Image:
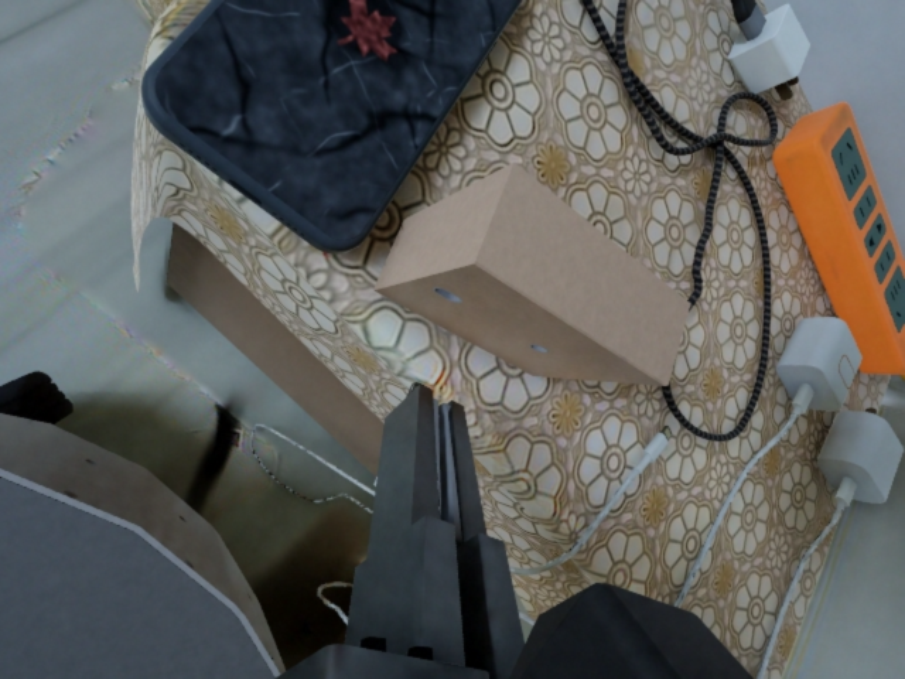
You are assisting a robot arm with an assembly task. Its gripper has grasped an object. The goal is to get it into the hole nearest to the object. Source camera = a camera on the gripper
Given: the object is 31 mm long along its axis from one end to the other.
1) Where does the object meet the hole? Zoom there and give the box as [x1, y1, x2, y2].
[380, 240, 550, 410]
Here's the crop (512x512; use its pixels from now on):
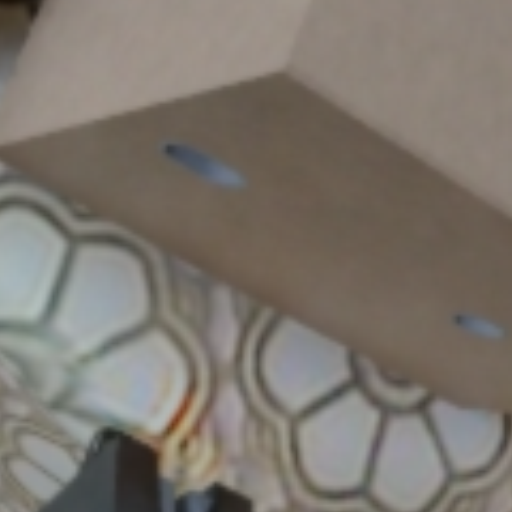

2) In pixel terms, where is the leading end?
(129, 435)

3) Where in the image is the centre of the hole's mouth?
(202, 165)

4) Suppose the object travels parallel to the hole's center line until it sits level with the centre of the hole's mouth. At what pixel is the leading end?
(234, 171)

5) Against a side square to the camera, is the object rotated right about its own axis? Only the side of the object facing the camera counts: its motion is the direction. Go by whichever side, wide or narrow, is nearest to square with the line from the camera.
yes

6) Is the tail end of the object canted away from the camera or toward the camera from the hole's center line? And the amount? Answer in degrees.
0°

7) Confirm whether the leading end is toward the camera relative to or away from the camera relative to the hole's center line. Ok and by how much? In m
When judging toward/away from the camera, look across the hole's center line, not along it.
toward, 0.002 m
